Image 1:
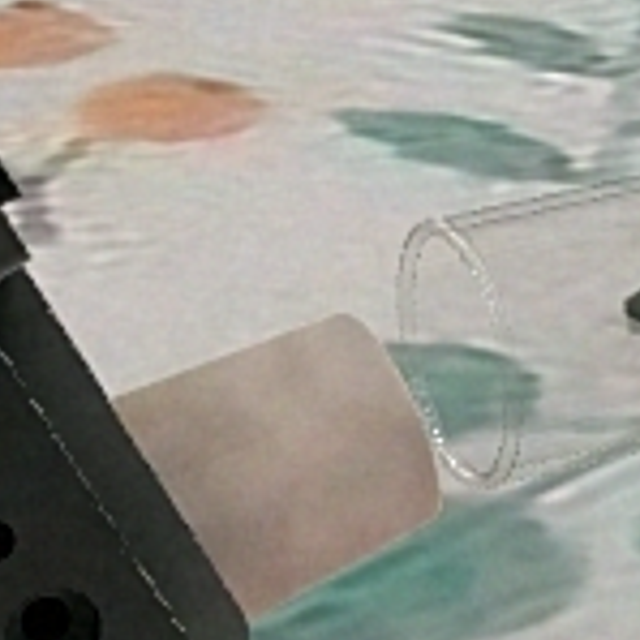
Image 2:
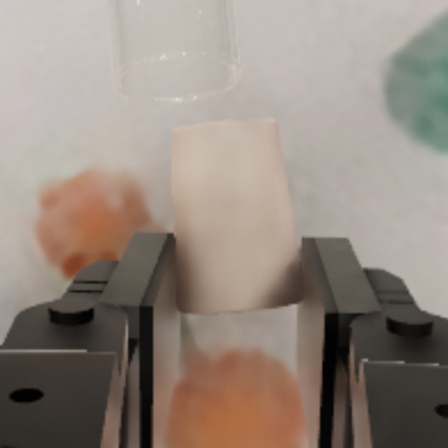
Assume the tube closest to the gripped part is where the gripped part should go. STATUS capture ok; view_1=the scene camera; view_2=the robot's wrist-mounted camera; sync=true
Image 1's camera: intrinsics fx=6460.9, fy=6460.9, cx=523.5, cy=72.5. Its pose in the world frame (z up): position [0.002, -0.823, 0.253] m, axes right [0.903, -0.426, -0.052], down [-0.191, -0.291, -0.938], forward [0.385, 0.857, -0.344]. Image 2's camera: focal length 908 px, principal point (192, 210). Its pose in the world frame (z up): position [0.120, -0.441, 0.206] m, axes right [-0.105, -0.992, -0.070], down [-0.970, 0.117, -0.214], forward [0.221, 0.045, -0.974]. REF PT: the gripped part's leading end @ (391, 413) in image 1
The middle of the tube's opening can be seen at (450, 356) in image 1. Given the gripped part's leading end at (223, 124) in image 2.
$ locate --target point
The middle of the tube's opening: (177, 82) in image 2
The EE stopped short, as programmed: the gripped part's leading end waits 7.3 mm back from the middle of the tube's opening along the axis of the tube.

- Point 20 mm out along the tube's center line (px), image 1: (188, 414)
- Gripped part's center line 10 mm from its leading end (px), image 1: (264, 472)
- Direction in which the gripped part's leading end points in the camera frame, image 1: [0.88, -0.39, 0.28]
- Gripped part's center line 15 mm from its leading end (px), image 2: (233, 225)
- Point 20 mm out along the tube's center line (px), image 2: (189, 211)
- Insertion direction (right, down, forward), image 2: [-0.09, -0.97, 0.22]
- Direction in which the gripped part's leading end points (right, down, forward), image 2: [-0.10, -1.00, -0.01]
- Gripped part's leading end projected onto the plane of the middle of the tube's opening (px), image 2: (218, 78)
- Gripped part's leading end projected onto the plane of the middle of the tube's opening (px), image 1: (487, 391)
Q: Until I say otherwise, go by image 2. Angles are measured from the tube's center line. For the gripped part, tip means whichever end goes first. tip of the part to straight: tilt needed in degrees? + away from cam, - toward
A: +13°
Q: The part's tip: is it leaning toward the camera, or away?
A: toward
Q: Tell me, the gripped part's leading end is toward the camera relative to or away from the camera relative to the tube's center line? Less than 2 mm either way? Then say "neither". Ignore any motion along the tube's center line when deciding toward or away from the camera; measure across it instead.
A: neither
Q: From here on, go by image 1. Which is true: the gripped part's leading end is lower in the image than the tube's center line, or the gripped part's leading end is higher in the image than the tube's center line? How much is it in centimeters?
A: 0.30 cm lower
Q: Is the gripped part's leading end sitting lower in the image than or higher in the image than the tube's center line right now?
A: Lower
